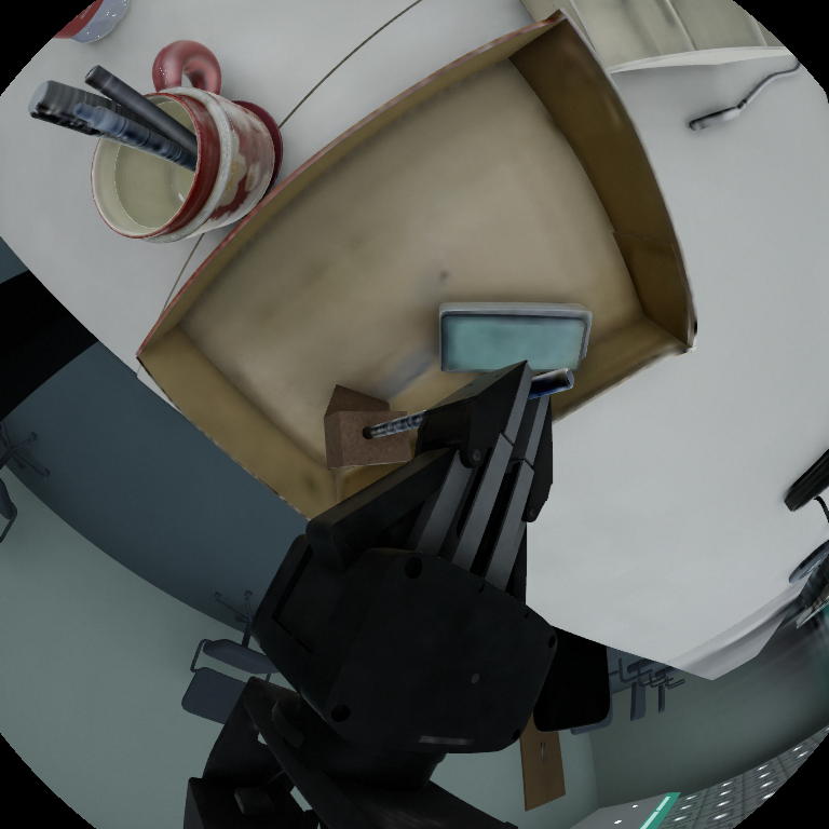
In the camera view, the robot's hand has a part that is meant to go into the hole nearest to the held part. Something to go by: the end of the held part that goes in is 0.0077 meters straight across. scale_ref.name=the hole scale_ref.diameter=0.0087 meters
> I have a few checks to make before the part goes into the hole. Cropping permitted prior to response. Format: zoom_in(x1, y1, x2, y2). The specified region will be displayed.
zoom_in(330, 370, 440, 480)
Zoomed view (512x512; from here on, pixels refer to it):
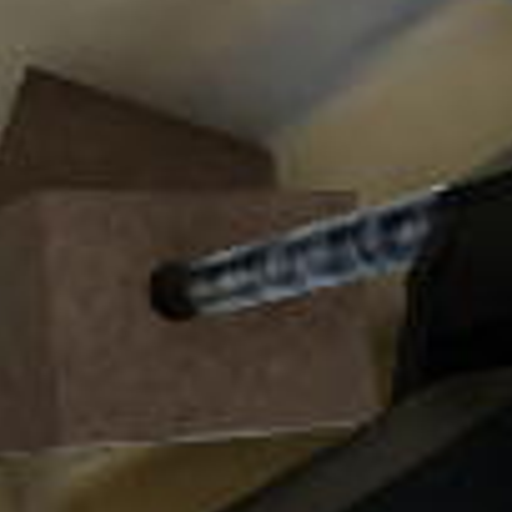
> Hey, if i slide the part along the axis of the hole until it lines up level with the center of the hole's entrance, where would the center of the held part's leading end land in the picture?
(186, 291)
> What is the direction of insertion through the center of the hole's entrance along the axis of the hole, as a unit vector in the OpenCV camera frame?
[-0.57, 0.18, 0.80]
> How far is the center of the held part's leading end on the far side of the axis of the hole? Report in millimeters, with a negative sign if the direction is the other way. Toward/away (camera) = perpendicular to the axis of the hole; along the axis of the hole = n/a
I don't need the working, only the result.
1.7
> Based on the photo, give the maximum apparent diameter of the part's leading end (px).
56 px
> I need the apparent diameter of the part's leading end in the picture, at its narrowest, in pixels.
46 px
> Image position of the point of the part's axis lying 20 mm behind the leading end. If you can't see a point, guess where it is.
(289, 263)
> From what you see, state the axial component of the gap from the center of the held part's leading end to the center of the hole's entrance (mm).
5.8 mm
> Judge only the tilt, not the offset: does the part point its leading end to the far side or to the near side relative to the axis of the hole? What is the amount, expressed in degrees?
Near side, 4°
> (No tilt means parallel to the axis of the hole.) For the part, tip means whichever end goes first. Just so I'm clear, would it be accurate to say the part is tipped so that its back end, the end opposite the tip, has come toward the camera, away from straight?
No
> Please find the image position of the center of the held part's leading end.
(205, 286)
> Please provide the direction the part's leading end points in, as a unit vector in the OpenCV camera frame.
[-0.62, 0.19, 0.76]
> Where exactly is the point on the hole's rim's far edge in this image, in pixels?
(201, 284)
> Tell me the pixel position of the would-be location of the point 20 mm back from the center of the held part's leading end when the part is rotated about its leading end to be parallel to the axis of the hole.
(280, 265)
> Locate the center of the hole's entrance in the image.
(175, 292)
